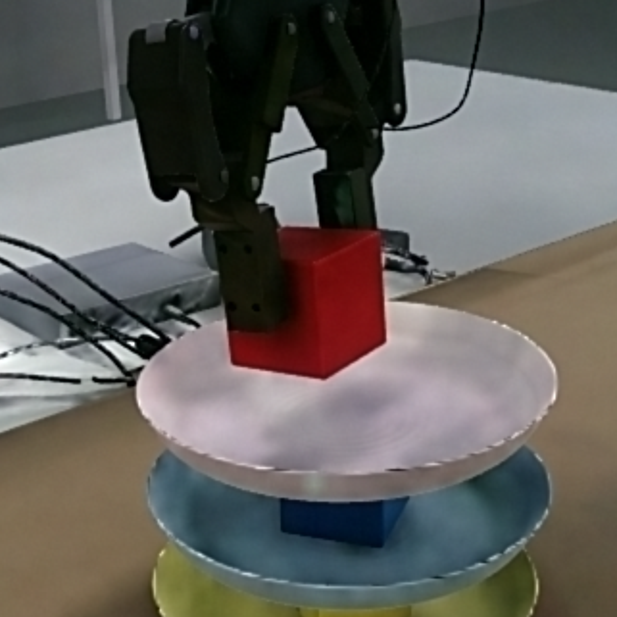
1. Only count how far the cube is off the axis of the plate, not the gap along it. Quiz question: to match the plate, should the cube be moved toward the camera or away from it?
Away from it
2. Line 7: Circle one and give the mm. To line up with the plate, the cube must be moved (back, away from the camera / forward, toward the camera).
Back, away from the camera, 13 mm
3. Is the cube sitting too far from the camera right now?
No
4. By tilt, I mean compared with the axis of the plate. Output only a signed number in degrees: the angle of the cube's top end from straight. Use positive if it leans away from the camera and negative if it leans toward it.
4
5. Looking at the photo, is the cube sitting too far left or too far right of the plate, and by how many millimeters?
Too far left, 14 mm
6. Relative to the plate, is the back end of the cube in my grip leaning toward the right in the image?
No
